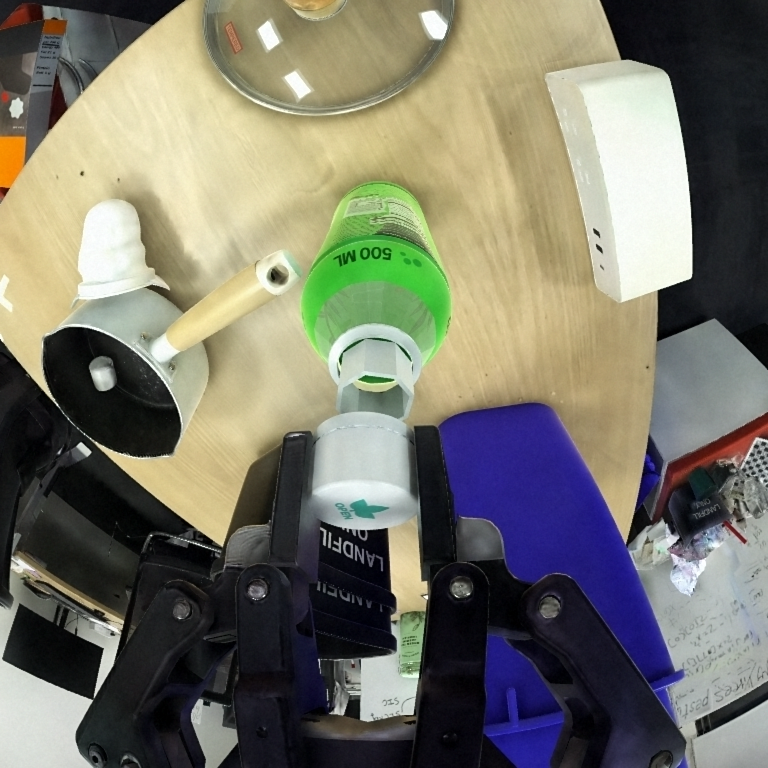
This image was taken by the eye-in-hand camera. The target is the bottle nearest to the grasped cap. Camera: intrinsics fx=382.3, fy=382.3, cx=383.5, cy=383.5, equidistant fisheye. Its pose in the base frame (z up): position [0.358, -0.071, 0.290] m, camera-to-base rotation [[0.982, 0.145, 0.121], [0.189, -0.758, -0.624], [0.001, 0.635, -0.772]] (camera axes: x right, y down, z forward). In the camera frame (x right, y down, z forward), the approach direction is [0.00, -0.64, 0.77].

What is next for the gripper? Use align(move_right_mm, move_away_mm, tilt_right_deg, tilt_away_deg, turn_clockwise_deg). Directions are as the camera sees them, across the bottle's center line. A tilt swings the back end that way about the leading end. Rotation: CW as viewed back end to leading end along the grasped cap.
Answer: align(2.3, -3.4, -1, -7, 0)

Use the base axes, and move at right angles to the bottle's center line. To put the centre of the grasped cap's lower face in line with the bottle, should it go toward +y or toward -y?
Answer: +y

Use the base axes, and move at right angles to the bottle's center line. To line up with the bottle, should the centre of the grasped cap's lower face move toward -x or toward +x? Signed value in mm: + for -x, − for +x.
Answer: -1.8

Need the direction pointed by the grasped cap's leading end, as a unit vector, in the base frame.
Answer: [-0.03, 0.13, -0.99]

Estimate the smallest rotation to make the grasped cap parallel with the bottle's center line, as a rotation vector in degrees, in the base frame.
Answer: [-7, -2, 0]
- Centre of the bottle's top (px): (374, 402)
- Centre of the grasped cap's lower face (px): (364, 443)
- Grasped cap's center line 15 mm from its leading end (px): (363, 490)
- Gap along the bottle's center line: 13.9 mm
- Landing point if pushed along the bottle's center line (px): (366, 410)
